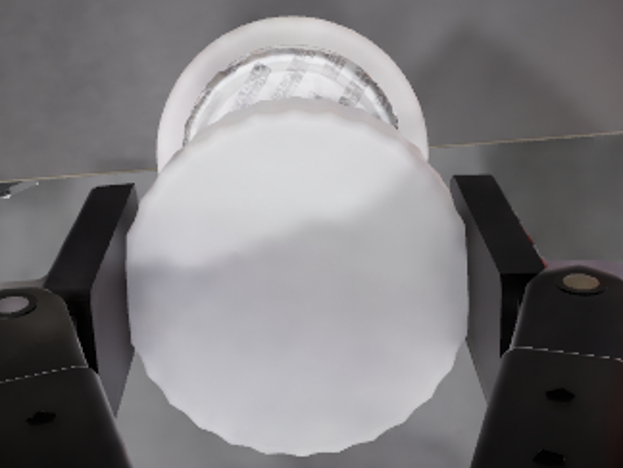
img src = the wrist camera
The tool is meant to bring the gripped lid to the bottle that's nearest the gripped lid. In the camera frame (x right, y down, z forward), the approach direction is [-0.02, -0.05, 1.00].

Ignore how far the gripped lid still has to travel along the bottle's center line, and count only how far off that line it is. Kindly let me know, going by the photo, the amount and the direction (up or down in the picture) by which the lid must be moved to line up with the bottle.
Up, 13.9 mm

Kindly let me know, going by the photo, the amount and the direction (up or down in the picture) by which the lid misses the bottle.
Down, 13.9 mm

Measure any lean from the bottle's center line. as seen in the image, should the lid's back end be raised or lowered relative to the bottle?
it should be raised.

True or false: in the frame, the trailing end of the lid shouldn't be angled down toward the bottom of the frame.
True

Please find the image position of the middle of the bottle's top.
[293, 159]

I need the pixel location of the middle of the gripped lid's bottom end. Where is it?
[299, 257]

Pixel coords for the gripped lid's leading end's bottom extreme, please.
[299, 415]

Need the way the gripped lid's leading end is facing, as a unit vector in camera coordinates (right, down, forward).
[0.00, -0.10, 1.00]

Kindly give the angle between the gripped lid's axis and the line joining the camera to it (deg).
12 deg

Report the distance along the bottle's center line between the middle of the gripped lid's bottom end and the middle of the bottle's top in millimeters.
Unclear when looking along the axis: about 9 to 29 mm. A look from the side would settle it.

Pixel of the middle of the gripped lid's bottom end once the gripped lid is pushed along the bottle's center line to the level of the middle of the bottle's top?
[298, 236]
